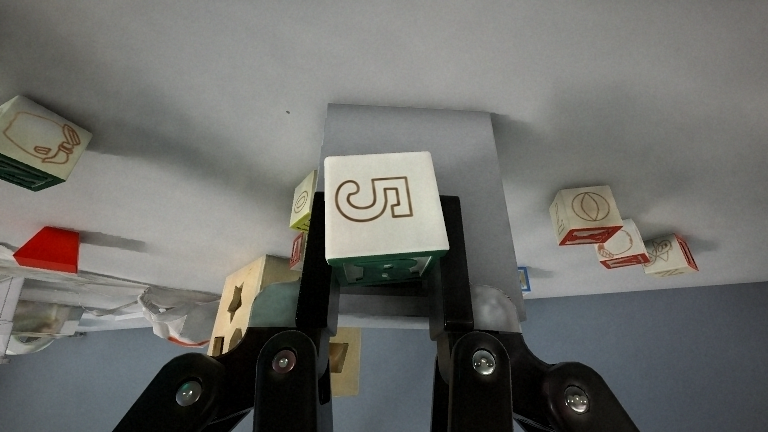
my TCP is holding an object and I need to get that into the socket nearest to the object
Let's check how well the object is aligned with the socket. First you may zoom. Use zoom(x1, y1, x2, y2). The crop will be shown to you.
zoom(260, 130, 450, 320)
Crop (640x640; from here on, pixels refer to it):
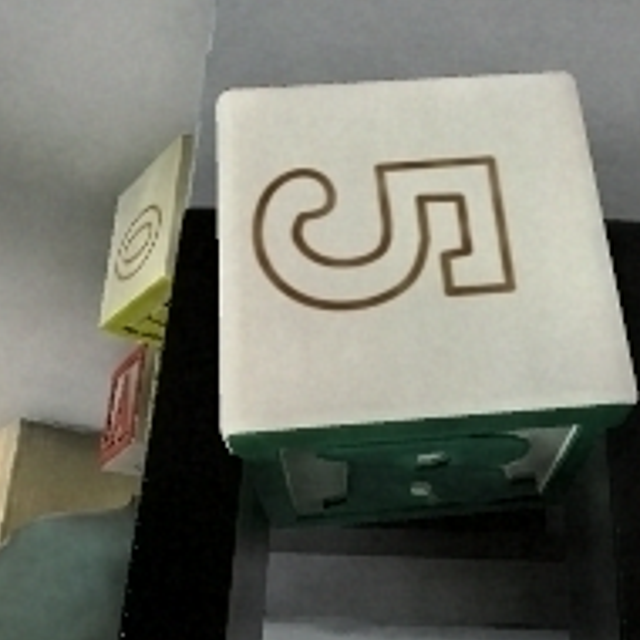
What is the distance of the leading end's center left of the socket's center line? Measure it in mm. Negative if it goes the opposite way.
1.9
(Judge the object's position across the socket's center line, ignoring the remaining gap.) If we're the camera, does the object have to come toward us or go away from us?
away from us
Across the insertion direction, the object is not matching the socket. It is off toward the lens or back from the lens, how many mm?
Toward the lens, 1.0 mm.
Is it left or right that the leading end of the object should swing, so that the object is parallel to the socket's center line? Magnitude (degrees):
1° left
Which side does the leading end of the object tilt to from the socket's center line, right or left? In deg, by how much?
1° right
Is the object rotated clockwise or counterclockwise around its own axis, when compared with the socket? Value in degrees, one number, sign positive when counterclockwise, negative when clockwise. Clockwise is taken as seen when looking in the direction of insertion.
7
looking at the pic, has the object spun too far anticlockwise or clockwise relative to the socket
anticlockwise
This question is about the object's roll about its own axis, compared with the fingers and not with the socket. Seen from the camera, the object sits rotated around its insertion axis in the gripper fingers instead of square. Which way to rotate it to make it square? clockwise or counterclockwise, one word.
clockwise
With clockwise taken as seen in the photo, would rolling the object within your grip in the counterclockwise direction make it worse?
Yes
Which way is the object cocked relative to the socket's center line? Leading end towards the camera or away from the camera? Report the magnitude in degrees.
1° away
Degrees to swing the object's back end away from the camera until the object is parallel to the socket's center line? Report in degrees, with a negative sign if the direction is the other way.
1
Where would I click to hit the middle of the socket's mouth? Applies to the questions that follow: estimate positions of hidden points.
[420, 387]
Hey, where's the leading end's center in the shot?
[404, 375]
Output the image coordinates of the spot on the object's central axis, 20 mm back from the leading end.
[409, 291]
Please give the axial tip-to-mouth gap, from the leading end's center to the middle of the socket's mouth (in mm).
5.3
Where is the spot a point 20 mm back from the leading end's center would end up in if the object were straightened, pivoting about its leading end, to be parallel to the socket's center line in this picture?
[412, 290]
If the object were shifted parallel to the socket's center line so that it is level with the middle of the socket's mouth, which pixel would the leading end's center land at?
[402, 393]
